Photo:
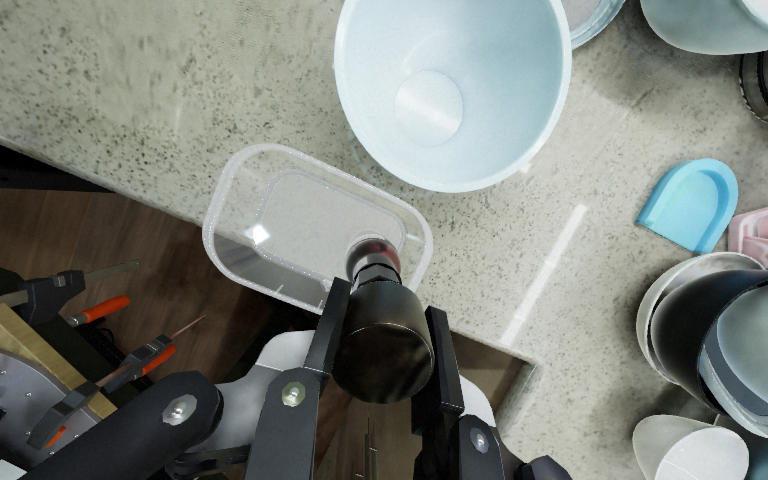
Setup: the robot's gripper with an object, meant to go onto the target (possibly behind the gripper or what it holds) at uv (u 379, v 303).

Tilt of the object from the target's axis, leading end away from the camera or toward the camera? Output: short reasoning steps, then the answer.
Leading end at (382, 316)
20 mm back along its center line: (382, 354)
If it were straight, that would be at (387, 344)
The difference has a component of 9.1 px away from the camera
At about 2.73 px/mm, that's 9.1 / 2.73 = 3.3 mm
Its rear end leans asin(3.3 / 20) = 9° that way, so its leading end points toward the camera
Final answer: toward
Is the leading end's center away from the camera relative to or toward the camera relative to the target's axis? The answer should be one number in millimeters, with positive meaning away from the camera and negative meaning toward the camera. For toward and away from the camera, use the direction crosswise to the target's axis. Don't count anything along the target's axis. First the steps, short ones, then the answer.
Leading end at (382, 316), target at (379, 303)
Gap along the axis ≈ 21.0 mm
Pushed straight on, it lands at (379, 297)
Its miss has a component of 5.8 px toward the camera
Scale that way ≈ 1.88 px/mm
Offset = 5.8 / 1.88 = 3.1 mm
Final answer: -3.1
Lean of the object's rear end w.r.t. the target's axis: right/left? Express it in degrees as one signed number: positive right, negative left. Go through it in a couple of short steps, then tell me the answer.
Leading end at (382, 316)
20 mm back along its center line: (382, 354)
If it were straight, that would be at (387, 344)
The difference has a component of 6.6 px left
At about 3.0 px/mm, that's 6.6 / 3.0 = 2.2 mm
Its rear end leans asin(2.2 / 20) = 6° that way, so its leading end points right
Final answer: -6
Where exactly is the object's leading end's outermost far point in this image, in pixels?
(388, 349)
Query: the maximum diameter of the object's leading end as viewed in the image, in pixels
82
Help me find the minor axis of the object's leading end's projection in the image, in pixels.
69
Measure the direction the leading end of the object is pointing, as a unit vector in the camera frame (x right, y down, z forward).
[0.00, -0.33, 0.95]
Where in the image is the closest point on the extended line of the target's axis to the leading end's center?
(383, 323)
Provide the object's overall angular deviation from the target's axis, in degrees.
12
